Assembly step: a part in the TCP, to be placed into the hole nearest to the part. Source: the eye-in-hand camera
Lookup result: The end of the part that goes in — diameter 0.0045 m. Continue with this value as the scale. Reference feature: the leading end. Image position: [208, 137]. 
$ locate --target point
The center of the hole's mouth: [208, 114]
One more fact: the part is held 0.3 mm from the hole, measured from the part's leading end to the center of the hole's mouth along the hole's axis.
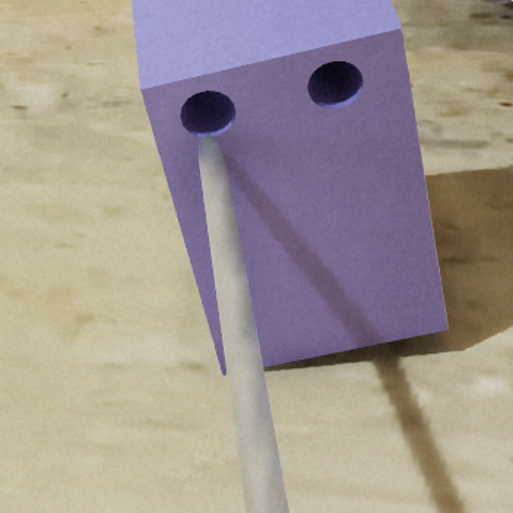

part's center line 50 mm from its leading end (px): [229, 268]
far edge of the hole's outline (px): [211, 137]
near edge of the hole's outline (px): [204, 91]
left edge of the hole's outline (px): [180, 119]
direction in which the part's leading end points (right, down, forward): [0.03, -0.37, 0.93]
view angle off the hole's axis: 33°
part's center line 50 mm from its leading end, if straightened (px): [240, 328]
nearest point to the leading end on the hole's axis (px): [208, 115]
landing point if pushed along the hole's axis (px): [208, 136]
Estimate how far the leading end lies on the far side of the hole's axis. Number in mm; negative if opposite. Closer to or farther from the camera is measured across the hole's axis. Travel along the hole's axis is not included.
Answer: 4.6
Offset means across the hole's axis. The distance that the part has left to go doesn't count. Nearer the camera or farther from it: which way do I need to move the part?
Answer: Nearer the camera.
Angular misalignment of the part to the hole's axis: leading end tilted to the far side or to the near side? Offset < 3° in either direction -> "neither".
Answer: far side
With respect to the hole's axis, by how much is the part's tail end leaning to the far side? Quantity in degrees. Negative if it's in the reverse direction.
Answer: -12
